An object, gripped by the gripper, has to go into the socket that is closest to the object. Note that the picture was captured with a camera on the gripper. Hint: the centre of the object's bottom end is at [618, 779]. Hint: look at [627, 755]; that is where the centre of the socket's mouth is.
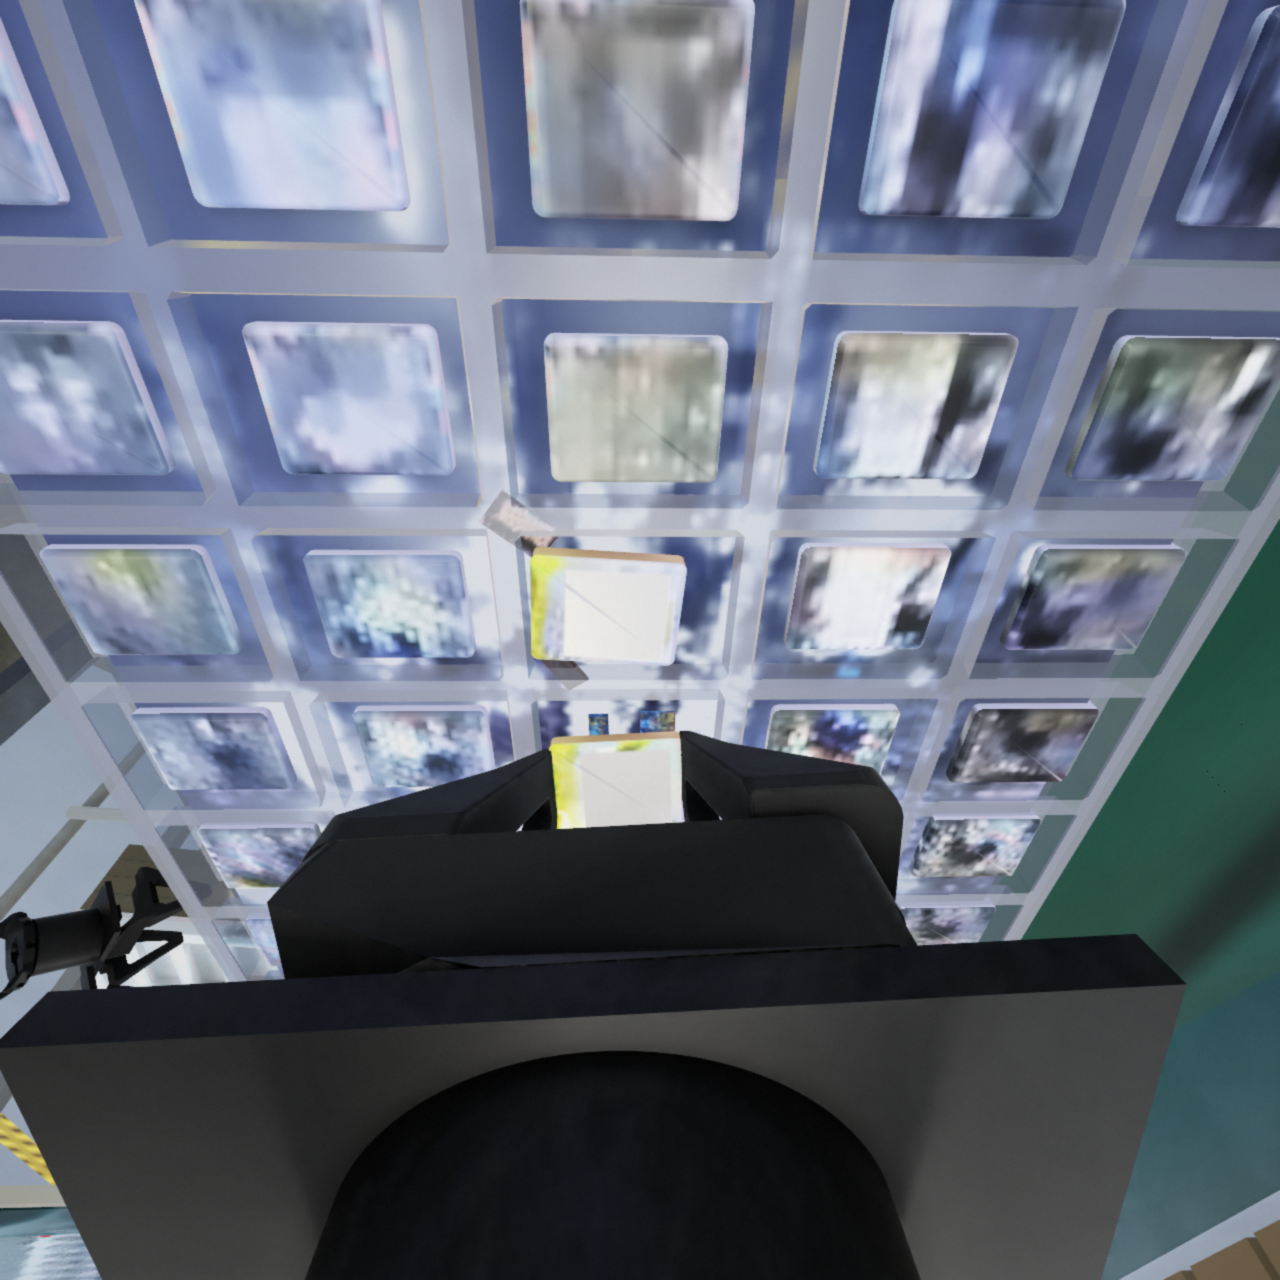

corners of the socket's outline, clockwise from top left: [530, 700], [725, 699], [713, 804], [540, 806]
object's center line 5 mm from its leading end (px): [618, 790]
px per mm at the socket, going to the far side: 2.9
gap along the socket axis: 0.004 m
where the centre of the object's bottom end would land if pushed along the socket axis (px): [618, 767]
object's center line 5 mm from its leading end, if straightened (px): [618, 794]

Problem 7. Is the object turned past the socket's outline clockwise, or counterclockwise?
counterclockwise

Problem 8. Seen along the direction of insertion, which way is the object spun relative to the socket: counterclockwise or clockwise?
It's spun counterclockwise.

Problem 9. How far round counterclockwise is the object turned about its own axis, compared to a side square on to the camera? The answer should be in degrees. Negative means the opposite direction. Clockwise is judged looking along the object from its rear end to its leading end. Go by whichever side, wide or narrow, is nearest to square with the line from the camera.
3

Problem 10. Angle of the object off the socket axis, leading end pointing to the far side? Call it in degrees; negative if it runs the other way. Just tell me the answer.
16

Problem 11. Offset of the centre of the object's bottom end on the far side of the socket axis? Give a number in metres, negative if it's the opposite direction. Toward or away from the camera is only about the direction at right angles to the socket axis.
0.004
